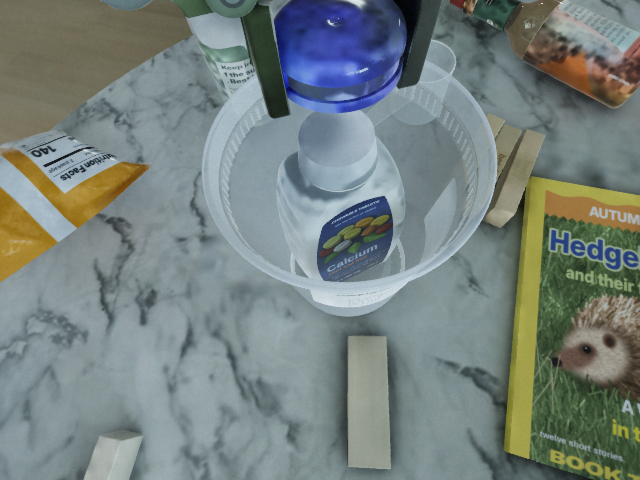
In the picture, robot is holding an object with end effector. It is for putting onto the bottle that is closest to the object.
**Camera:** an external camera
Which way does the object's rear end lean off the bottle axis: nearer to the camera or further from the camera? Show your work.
If it were straight, the object would be seen about 48° from end-on
It's seen about 52° from end-on
Its rear end leans 52 - 48 = 4° further from the camera, so its leading end points nearer to the camera
Final answer: further

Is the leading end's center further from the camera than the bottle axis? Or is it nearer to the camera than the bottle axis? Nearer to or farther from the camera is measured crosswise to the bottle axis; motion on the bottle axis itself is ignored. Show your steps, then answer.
Leading end at (338, 67), bottle at (336, 134)
Gap along the axis ≈ 30.0 mm
Pushed straight on, it lands at (340, 130)
Its miss has a component of 4.3 px further from the camera
Scale that way ≈ 2.04 px/mm
Offset = 4.3 / 2.04 = 2.1 mm
Final answer: further
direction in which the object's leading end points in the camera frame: [0.08, 0.44, 0.89]
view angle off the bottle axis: 39°
